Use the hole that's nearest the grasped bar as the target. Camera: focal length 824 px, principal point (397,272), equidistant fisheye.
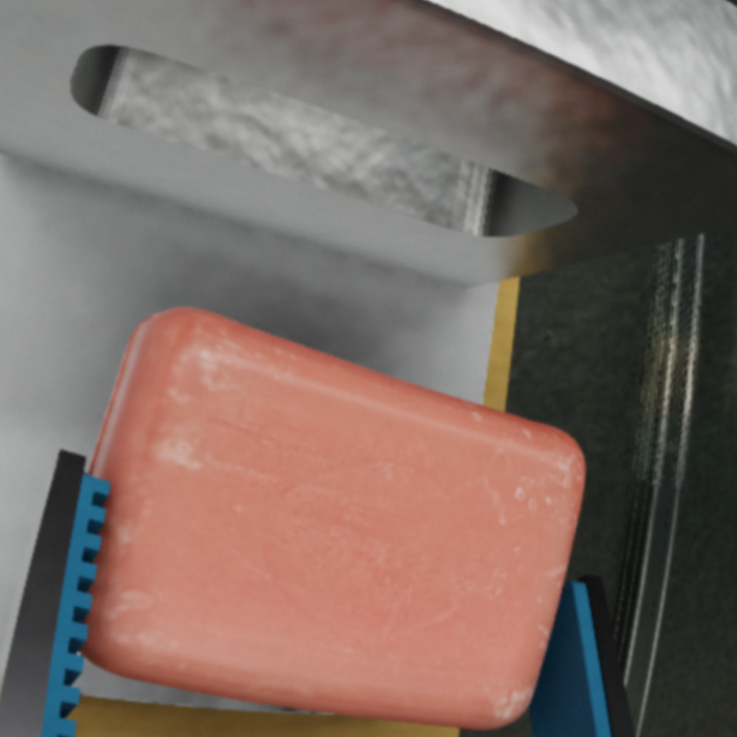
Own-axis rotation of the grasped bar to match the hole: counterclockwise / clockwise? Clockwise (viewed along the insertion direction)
counterclockwise
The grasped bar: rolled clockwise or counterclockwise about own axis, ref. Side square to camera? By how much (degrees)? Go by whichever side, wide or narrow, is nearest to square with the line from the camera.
clockwise, 24°
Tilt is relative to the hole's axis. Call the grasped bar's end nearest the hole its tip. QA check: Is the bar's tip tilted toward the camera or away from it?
The tip is tilted 3° away from the camera.
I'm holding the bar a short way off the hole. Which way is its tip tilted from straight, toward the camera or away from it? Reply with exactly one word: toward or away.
away
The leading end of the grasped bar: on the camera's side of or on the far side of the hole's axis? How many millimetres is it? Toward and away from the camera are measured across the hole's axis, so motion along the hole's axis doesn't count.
far side, 12 mm
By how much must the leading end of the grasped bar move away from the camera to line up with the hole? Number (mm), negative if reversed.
-12
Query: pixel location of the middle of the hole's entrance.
(326,155)
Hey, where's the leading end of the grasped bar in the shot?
(377,374)
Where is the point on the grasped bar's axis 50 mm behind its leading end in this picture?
(300,672)
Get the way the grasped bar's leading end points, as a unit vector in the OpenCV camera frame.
[0.24, -0.93, 0.29]
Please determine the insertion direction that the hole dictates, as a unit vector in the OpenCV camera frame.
[0.18, -0.96, 0.22]
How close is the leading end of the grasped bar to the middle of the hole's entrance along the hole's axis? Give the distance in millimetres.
31 mm
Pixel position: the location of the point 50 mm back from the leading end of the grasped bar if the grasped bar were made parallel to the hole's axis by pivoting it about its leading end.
(319,672)
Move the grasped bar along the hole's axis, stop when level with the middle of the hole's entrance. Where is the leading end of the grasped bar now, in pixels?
(411,197)
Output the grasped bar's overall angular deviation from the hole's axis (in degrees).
5°
